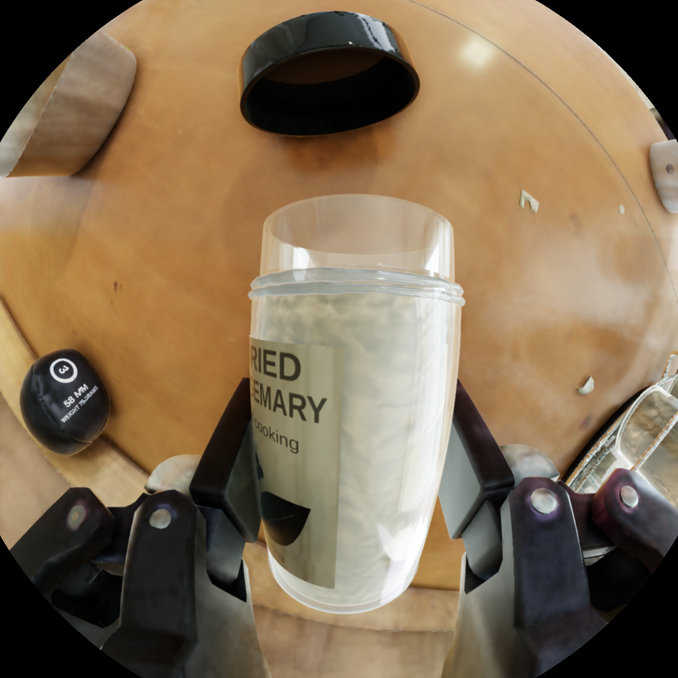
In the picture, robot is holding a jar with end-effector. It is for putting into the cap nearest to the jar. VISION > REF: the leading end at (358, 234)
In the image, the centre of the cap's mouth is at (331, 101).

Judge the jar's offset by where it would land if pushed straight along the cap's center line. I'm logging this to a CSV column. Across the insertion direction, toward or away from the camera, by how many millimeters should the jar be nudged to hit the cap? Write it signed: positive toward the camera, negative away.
-5
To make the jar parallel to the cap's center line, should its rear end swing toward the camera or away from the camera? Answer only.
Away
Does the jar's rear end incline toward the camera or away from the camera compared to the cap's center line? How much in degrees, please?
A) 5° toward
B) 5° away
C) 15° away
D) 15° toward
D
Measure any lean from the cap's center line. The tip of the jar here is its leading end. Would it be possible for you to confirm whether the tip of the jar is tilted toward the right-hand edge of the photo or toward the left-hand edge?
It is tilted toward the right-hand edge.
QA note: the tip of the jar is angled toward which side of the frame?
Right
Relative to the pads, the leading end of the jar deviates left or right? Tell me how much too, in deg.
Right, 4°
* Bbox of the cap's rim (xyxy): [246, 48, 415, 135]
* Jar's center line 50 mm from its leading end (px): (349, 457)
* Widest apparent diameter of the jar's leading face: 190 px
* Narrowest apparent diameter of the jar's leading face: 61 px
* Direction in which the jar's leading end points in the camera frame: [0.03, -1.00, -0.08]
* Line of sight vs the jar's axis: 72°
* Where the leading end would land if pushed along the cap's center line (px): (331, 91)
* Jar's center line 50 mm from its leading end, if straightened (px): (383, 428)
